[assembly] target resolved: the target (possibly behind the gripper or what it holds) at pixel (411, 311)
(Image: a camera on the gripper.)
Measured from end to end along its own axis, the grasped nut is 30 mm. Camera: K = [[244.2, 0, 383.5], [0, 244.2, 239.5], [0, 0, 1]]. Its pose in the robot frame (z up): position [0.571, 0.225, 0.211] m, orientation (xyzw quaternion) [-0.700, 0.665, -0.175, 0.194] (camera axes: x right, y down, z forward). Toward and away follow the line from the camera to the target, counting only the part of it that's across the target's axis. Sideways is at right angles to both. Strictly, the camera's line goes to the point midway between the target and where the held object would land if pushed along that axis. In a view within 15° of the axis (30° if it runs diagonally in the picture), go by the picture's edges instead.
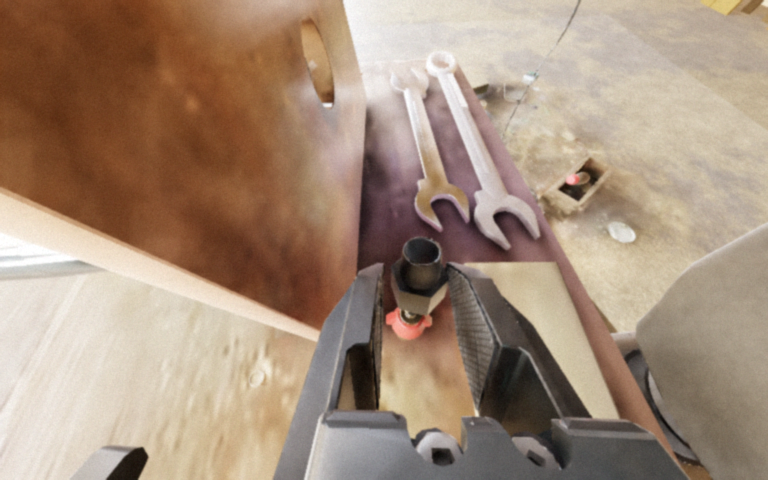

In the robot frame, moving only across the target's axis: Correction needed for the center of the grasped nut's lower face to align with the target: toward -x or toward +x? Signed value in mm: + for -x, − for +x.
8
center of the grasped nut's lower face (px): (417, 291)

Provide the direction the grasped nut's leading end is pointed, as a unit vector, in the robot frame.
[-0.21, -0.03, -0.98]

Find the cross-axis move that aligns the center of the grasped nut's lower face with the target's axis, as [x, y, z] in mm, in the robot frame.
[-8.1, 2.3, 0.0]
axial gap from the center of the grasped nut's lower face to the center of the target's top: 4 mm
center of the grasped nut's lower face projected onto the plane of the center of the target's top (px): (416, 294)

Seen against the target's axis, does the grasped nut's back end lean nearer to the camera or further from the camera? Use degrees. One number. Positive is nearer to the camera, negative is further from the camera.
-11.0

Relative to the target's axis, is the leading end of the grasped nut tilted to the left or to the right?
right

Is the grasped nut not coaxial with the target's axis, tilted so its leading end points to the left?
no

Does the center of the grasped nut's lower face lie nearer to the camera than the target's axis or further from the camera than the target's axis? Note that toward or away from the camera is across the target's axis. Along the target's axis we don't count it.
further
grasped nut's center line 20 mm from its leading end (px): (420, 266)
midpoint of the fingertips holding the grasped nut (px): (418, 258)
